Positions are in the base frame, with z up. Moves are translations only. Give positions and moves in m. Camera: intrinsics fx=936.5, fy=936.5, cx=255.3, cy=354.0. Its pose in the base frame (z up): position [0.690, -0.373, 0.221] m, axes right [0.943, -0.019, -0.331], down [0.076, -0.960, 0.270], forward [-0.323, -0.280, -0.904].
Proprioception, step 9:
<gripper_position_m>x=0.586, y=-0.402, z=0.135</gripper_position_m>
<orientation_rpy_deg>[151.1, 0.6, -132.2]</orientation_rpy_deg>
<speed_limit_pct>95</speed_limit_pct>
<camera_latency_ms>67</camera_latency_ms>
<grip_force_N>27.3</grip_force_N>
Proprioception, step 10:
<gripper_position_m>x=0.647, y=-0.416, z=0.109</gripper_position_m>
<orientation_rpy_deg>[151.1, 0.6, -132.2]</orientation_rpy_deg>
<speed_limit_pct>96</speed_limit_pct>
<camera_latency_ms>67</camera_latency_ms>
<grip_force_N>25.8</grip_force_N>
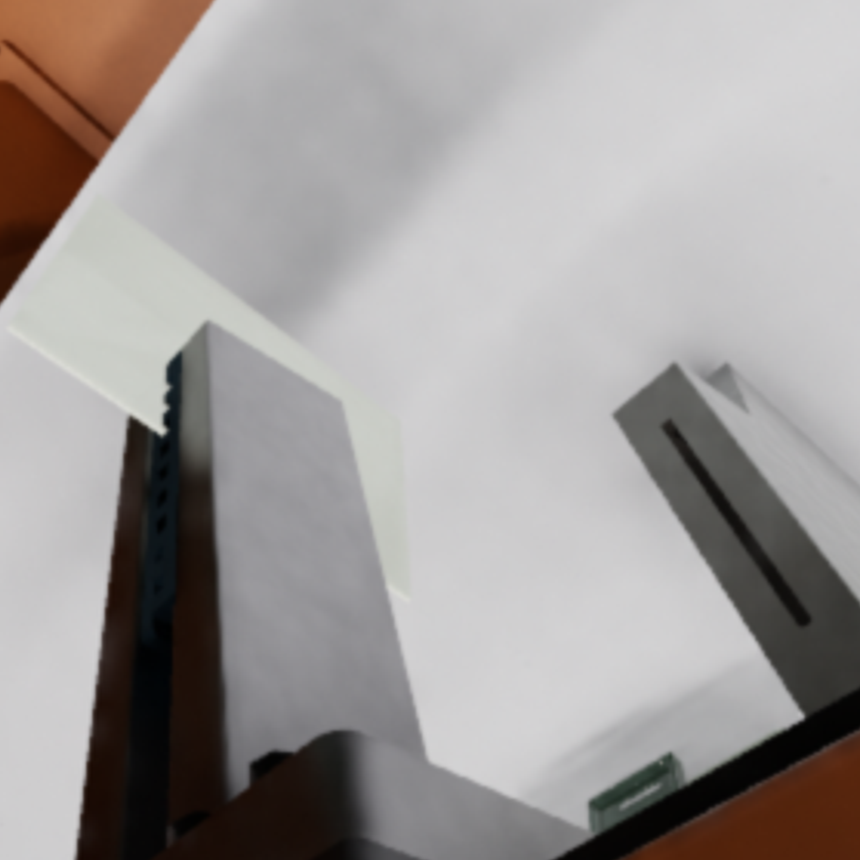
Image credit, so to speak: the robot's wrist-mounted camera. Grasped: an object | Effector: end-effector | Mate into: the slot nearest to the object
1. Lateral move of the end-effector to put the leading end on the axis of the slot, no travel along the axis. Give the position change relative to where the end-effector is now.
x=0.021, y=0.019, z=0.004

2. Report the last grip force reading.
25.8 N

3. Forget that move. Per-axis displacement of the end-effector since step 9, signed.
x=0.061, y=-0.014, z=-0.026
